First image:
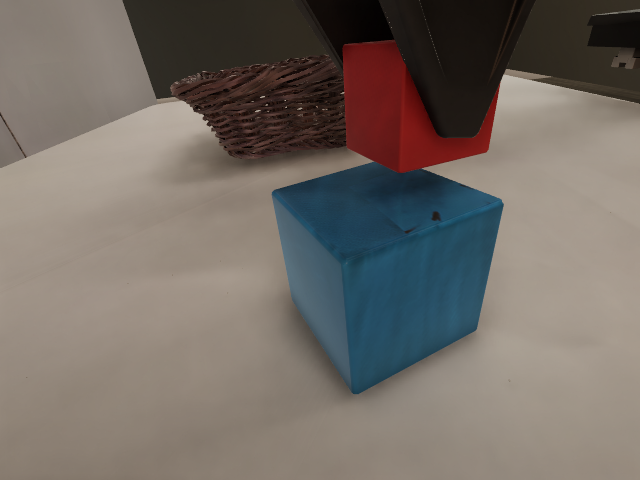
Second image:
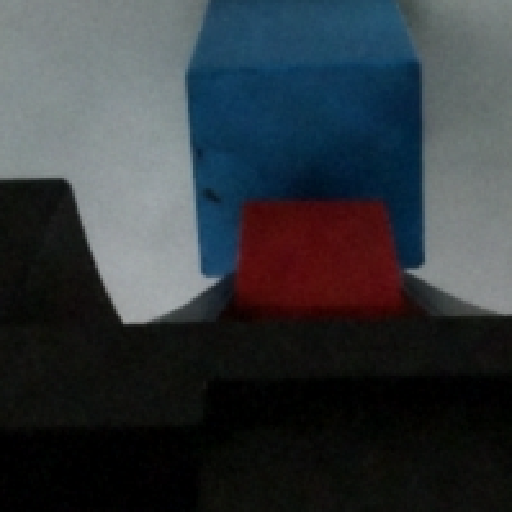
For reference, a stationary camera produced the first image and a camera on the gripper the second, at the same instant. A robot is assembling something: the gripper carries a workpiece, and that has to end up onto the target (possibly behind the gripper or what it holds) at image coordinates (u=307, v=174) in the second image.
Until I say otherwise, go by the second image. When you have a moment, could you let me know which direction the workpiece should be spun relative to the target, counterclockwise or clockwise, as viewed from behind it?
Counterclockwise

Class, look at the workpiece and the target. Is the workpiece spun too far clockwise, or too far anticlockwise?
clockwise

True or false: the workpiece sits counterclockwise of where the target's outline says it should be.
False.

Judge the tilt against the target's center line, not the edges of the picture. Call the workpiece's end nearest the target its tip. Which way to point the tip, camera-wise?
Away from the camera.

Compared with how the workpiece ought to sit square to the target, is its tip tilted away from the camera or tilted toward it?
Toward it

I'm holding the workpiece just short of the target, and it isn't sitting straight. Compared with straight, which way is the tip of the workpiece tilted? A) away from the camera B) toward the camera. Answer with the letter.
B

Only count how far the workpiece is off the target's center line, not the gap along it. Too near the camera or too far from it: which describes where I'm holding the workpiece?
Too far from it.

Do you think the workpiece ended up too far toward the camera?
No

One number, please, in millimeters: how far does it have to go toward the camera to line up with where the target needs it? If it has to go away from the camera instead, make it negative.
+14.0 mm
